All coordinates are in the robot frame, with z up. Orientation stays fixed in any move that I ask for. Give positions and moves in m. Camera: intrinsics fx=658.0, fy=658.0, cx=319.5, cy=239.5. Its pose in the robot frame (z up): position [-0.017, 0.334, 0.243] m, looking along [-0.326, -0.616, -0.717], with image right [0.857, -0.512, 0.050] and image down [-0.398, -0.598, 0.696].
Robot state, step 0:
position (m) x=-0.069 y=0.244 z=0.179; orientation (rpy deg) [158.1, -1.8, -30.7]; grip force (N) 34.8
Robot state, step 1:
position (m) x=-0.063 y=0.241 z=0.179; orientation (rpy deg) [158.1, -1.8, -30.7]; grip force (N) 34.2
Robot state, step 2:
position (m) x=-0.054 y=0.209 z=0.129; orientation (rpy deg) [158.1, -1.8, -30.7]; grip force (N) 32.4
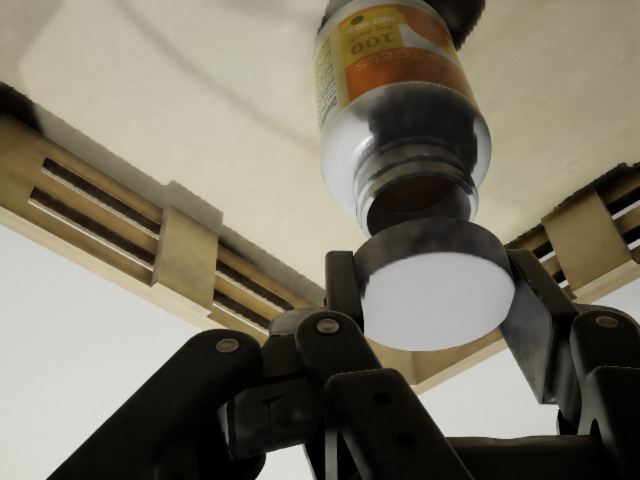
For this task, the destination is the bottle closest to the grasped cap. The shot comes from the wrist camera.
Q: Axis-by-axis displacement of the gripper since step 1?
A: x=0.009 y=-0.032 z=-0.050
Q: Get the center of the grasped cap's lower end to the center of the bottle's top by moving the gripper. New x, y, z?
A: x=-0.056 y=0.197 z=0.096
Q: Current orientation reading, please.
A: [158.1, -1.8, -30.7]
